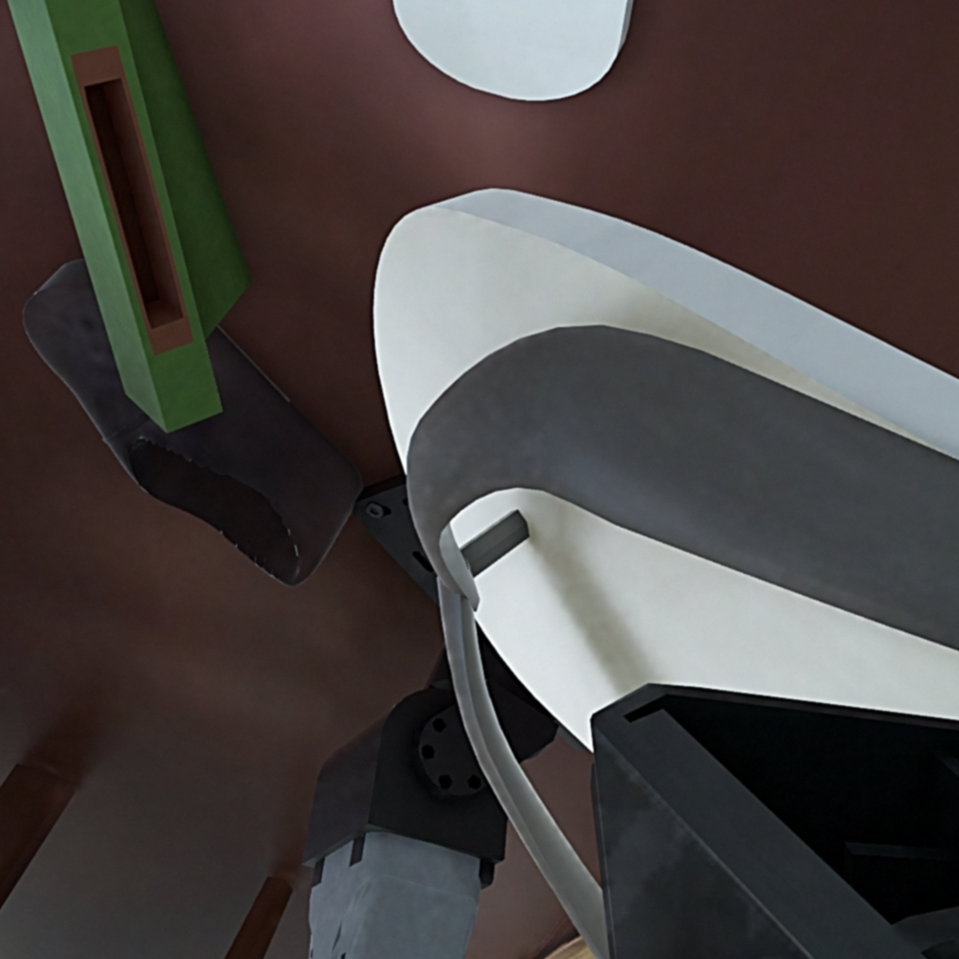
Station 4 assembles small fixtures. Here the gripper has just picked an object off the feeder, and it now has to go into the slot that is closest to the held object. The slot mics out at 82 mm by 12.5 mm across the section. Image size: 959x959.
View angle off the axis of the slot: 24°
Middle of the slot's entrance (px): (137, 209)
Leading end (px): (408, 395)
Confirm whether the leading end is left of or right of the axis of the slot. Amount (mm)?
Left, 8.6 mm
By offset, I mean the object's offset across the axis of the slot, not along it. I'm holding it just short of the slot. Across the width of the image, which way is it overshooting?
To the left.
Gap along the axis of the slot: 182.3 mm
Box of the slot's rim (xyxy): [83, 77, 184, 329]
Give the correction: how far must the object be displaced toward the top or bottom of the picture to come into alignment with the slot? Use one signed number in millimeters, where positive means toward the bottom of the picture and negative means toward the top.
+4.7 mm
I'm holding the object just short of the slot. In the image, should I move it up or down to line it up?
down
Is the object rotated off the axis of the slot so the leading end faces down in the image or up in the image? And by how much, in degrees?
Down, 6°
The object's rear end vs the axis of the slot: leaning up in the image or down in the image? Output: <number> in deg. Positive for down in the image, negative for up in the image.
-6
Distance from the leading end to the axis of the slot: 9.8 mm
